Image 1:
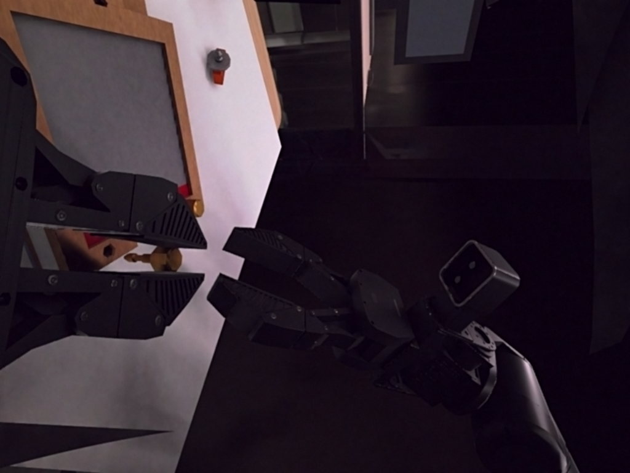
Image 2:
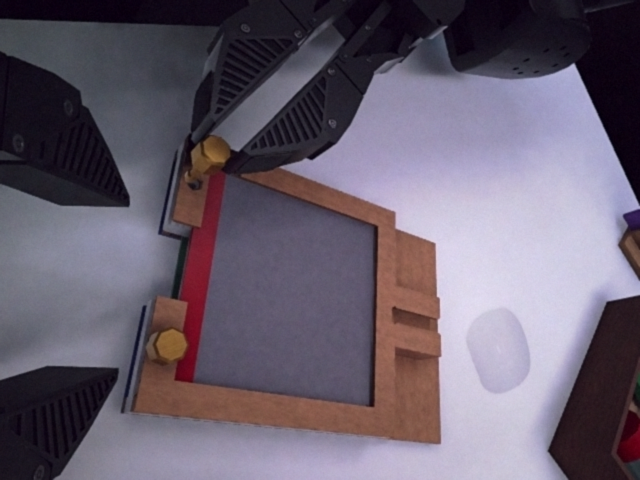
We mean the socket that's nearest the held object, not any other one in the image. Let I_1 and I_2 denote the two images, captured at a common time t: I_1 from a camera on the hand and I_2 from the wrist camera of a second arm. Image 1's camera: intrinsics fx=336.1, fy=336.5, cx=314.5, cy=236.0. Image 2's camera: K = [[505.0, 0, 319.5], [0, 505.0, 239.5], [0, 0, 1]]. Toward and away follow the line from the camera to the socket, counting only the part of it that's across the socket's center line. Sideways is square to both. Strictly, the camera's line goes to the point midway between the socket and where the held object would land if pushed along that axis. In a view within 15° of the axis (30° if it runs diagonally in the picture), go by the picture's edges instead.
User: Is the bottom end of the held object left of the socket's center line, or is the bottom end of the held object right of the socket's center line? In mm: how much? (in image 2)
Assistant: 3.2 mm left
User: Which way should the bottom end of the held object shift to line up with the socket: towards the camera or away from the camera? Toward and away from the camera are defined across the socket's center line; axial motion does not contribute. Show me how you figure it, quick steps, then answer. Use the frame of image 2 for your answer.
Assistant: Image 2: leading end at (187, 180), socket at (194, 182)
Image 1: leading end at (124, 257), socket at (109, 251)
Let g be the gap along the axis, d the offset away from image 2's camera, and s the offset to the right in image 2
s ≈ -3.2 mm
In image 2 it looks -1.5 mm out along the axis: 0.52 g + 0.85 d + 0.01 s = -1.5
In image 1 it looks 8.7 mm out along the axis: 0.73 g - 0.68 d - 0.02 s = 8.7
Solving: g = 6.5 mm, d = -5.7 mm
So: Away
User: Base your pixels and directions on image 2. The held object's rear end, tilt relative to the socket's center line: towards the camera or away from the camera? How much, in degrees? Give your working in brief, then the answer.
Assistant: Leading end at (187, 180)
30 mm back along its center line: (211, 155)
If it were straight, that would be at (209, 155)
The difference has a component of 0.8 px away from the camera
At about 1.77 px/mm, that's 0.8 / 1.77 = 0.5 mm
Its rear end leans asin(0.5 / 30) = 1° that way, so its leading end points towards the camera
So: 1 degree away
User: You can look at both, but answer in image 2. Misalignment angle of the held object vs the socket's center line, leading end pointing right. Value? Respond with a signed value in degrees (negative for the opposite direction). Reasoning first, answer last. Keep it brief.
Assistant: Leading end at (187, 180)
30 mm back along its center line: (211, 155)
If it were straight, that would be at (209, 155)
The difference has a component of 1.2 px right
At about 2.24 px/mm, that's 1.2 / 2.24 = 0.5 mm
Its rear end leans asin(0.5 / 30) = 1° that way, so its leading end points left
So: -1
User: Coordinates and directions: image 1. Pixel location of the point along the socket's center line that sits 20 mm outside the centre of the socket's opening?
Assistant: (137, 253)
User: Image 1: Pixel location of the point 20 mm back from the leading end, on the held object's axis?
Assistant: (152, 258)
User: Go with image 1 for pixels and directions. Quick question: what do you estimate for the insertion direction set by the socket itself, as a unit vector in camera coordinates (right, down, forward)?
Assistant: [-0.98, -0.05, 0.20]
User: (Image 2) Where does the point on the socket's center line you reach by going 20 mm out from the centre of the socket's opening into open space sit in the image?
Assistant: (208, 166)
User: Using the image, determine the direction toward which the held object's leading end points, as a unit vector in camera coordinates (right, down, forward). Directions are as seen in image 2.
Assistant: [-0.57, 0.29, 0.77]
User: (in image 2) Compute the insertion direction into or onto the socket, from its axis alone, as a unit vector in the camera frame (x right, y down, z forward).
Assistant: [-0.55, 0.30, 0.78]
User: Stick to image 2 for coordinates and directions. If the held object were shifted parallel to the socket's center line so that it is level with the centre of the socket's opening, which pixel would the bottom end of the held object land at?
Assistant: (183, 185)
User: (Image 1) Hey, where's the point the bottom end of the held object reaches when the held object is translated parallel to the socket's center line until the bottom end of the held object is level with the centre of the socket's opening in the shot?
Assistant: (115, 256)
